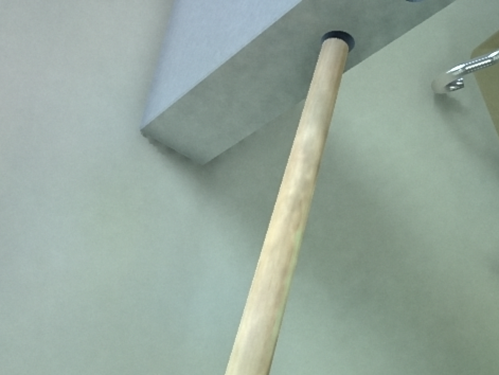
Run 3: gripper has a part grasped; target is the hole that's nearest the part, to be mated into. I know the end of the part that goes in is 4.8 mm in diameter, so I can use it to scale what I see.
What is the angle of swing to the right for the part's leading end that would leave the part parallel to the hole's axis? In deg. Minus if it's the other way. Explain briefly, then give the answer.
Leading end at [336, 45]
30 mm back along its center line: [290, 214]
If it were straight, that would be at [313, 203]
The difference has a component of 21.4 px to the left
At about 6.92 px/mm, that's 21.4 / 6.92 = 3.1 mm
Its rear end leans asin(3.1 / 30) = 6° that way, so its leading end points to the right
Final answer: -6
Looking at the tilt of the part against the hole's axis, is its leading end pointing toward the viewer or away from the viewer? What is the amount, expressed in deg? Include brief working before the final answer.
If it were straight, the part would be seen about 47° from end-on
It's seen about 56° from end-on
Its rear end leans 56 - 47 = 9° away from the viewer, so its leading end points toward the viewer
Final answer: 9° toward
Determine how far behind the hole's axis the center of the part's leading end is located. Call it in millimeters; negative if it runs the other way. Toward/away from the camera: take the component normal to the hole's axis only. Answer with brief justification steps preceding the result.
Leading end at [336, 45], hole at [337, 42]
Gap along the axis ≈ 2.6 mm
Pushed straight in, it lands at [337, 33]
Its miss has a component of 9.6 px toward the viewer
Scale that way ≈ 4.42 px/mm
Offset = 9.6 / 4.42 = 2.2 mm
Final answer: -2.2
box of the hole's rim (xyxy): [320, 30, 354, 54]
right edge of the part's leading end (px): [349, 48]
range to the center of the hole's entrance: 13.3 cm
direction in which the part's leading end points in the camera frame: [0.27, -0.92, 0.30]
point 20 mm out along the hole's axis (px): [323, 141]
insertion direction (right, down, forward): [0.18, -0.88, 0.45]
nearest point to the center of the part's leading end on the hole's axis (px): [335, 54]
